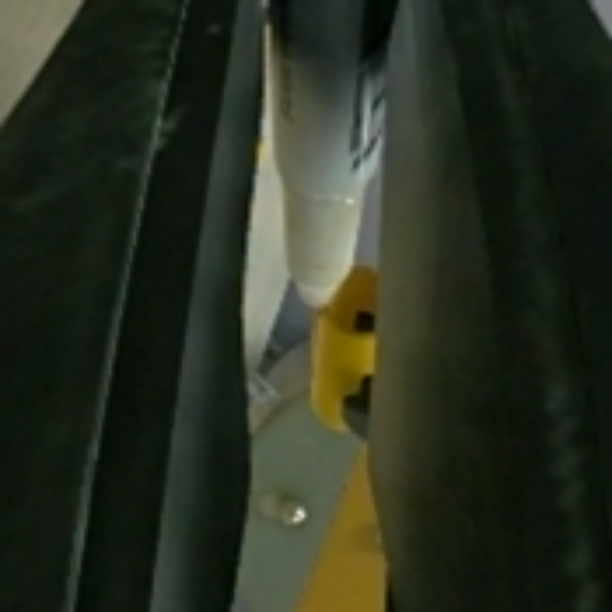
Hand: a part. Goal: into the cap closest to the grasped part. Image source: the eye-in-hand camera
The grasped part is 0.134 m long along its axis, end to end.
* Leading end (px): (315, 306)
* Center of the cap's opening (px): (362, 300)
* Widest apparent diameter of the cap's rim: 70 px
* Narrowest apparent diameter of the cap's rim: 63 px
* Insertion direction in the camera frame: [0.01, 0.45, 0.89]
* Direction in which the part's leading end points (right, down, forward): [0.00, 0.46, 0.89]
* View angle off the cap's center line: 26°
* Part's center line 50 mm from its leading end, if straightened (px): (326, 37)
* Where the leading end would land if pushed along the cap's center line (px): (315, 309)
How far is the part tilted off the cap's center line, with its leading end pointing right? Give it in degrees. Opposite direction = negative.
0
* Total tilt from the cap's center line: 1°
